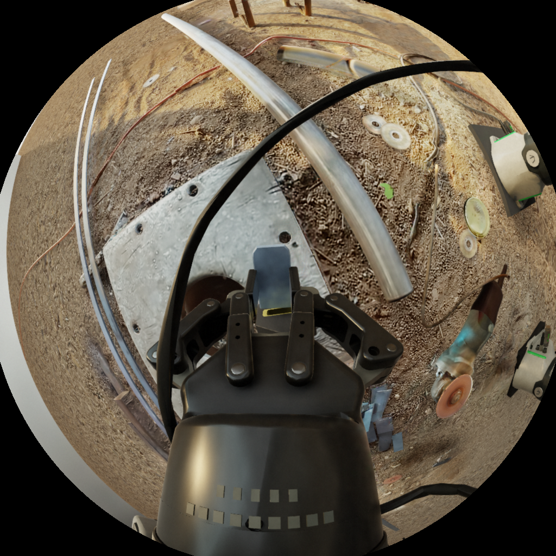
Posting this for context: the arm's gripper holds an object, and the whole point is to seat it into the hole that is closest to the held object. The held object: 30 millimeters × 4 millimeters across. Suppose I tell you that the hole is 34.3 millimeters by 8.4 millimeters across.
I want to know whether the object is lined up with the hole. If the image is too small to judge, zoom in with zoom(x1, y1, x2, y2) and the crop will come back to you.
zoom(210, 210, 340, 340)
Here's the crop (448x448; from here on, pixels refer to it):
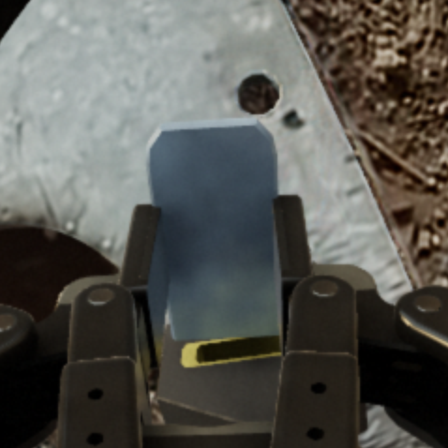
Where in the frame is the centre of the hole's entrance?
(256, 346)
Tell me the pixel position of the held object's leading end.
(226, 333)
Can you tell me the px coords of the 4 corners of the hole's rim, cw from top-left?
(196, 344), (316, 327), (319, 346), (195, 364)
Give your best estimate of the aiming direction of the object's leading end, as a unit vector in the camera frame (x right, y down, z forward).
[0.06, 0.82, 0.58]
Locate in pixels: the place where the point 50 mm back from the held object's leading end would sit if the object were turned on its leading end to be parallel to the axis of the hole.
(189, 168)
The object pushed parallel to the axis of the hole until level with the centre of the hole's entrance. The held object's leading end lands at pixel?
(230, 348)
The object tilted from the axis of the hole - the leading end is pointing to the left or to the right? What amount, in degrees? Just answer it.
Left, 6°
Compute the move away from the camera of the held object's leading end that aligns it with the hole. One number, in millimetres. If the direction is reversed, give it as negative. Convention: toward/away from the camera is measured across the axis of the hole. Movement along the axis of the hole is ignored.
-1
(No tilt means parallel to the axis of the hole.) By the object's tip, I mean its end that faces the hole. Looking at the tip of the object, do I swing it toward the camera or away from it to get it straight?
Toward
